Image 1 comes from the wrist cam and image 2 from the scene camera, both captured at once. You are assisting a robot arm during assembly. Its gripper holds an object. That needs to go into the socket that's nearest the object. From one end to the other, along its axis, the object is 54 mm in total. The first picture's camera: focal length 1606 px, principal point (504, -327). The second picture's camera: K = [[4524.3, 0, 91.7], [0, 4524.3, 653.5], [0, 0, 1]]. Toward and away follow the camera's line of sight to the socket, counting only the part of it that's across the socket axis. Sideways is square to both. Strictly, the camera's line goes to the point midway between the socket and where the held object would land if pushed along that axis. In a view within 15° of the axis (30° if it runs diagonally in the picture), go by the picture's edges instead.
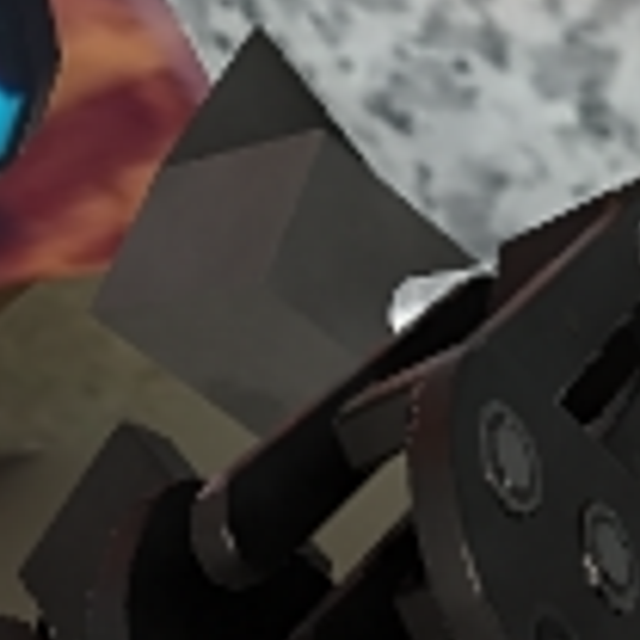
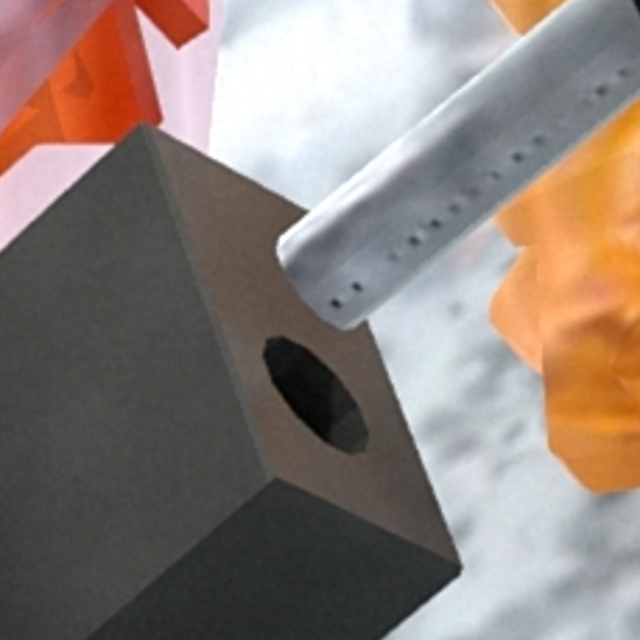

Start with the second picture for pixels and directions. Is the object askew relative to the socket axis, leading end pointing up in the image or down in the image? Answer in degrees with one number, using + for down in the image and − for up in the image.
-2
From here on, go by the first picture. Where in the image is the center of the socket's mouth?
(420, 316)
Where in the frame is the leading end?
(415, 316)
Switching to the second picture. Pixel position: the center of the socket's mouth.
(316, 394)
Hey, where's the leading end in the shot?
(317, 282)
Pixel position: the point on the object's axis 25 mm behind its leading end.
(589, 60)
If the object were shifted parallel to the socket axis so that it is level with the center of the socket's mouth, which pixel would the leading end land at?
(265, 327)
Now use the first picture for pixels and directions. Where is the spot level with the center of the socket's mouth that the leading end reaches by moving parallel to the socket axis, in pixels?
(384, 320)
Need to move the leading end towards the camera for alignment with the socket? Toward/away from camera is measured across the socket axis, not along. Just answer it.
no
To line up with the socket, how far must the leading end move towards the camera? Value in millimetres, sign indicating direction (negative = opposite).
-5.9
